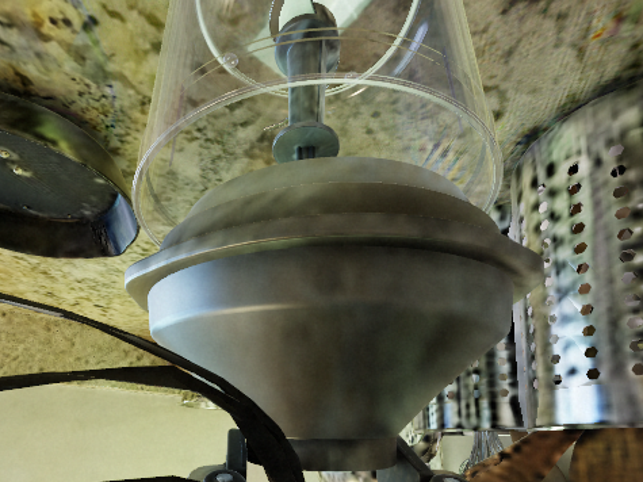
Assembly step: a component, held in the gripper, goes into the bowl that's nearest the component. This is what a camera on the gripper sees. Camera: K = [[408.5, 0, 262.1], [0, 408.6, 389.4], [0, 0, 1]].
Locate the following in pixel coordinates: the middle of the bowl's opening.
(308, 224)
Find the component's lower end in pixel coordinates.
(321, 237)
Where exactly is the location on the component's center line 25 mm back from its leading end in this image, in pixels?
(321, 301)
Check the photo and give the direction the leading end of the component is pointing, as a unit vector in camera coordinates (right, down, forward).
[0.01, -1.00, 0.04]
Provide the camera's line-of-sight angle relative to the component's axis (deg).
67
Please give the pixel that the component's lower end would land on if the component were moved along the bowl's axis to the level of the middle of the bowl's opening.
(321, 215)
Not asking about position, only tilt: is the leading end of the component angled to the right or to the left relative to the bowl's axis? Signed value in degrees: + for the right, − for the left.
0
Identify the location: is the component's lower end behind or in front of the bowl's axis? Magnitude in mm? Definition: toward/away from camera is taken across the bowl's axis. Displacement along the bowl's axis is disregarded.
6.0 mm in front
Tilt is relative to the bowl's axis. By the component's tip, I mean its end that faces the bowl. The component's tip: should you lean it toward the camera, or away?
away
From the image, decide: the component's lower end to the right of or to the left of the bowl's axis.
right
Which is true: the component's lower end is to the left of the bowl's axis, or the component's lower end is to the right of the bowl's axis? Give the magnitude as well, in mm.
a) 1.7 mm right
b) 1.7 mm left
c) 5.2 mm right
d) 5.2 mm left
c
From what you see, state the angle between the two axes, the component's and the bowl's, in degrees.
5
